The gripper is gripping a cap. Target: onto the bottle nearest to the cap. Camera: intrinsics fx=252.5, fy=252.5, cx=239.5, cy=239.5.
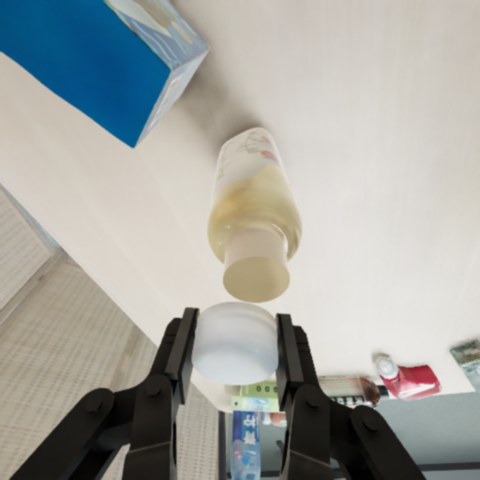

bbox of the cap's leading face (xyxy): [196, 301, 276, 347]

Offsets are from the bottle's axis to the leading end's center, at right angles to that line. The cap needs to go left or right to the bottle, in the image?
Right

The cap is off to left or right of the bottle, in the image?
Left
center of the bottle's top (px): (256, 281)
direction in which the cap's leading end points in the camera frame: [0.03, -0.62, 0.78]
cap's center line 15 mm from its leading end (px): (235, 355)
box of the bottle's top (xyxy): [222, 256, 290, 302]
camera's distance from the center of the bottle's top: 13.5 cm
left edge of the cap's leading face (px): (196, 325)
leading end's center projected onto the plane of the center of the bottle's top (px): (237, 300)

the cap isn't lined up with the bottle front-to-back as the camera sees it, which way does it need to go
forward, toward the camera

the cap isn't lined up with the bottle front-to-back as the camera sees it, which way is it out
back, away from the camera
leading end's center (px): (236, 326)
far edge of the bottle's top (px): (255, 303)
